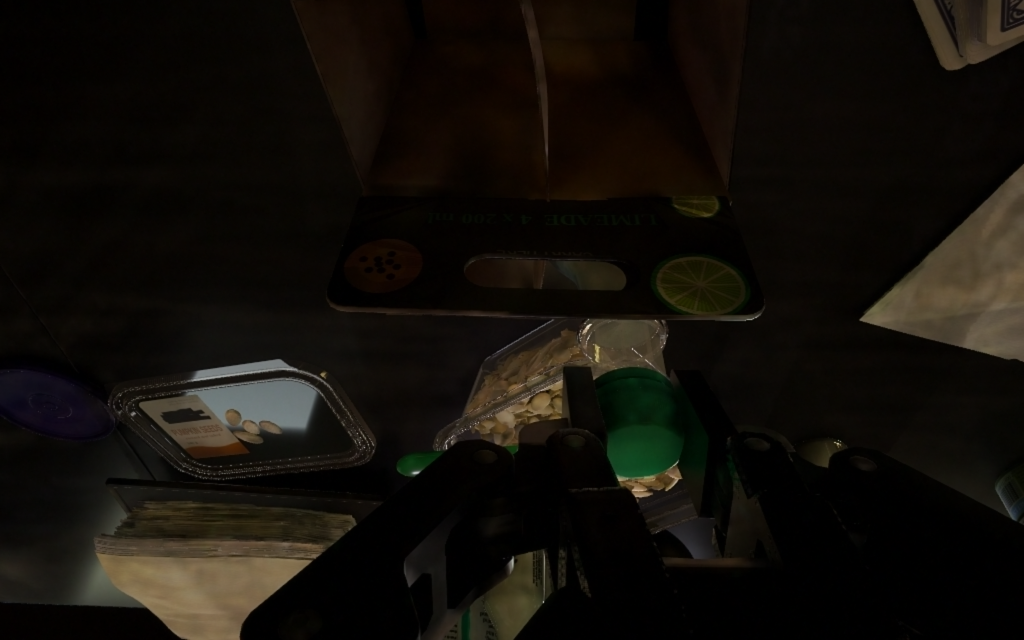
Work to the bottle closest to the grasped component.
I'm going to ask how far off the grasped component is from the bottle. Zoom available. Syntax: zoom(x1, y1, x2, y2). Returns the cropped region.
zoom(530, 320, 680, 470)
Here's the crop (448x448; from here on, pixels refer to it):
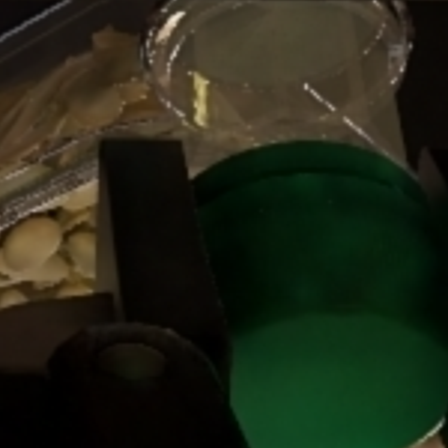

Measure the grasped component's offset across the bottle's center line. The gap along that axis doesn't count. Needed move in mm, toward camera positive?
2 mm

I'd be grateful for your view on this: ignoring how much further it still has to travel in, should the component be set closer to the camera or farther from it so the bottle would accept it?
closer

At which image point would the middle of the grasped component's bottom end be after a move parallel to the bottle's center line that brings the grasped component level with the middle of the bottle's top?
(289, 193)

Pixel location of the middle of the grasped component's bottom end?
(294, 232)

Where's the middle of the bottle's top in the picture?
(292, 181)

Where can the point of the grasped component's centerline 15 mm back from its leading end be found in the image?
(315, 365)

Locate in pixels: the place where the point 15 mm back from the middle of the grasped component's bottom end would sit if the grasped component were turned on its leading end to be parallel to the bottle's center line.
(312, 371)

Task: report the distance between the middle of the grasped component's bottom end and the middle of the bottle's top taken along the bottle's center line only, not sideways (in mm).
4 mm

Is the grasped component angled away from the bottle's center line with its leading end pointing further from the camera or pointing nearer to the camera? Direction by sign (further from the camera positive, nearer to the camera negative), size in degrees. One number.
3

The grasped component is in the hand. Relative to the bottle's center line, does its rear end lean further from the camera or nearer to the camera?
nearer
